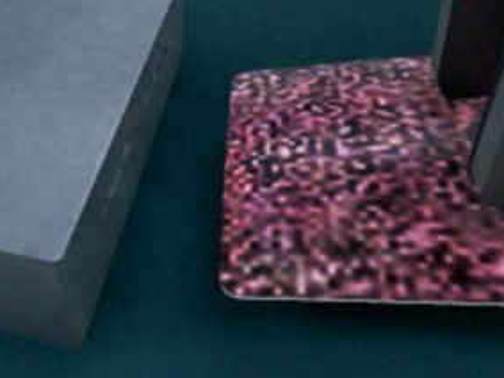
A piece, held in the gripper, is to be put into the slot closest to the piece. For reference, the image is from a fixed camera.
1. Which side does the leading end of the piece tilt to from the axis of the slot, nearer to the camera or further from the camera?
Further
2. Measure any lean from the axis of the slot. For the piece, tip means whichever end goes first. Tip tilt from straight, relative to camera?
4° away from the camera.
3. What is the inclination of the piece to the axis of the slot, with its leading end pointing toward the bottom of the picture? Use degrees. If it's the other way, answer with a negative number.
12
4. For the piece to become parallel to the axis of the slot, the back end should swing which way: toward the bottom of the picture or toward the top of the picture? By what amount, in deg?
12° down
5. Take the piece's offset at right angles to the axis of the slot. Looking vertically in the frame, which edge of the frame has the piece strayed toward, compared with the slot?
The bottom edge
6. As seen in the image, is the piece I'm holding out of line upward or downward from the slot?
downward
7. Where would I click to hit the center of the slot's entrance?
(142, 107)
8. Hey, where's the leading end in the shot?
(226, 158)
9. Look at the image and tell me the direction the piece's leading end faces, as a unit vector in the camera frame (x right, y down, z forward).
[-0.96, 0.05, 0.27]
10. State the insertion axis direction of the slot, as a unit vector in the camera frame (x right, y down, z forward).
[-0.97, -0.16, 0.19]
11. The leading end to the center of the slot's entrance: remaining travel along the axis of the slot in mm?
17.9 mm
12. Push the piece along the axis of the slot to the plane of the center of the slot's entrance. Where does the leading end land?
(134, 143)
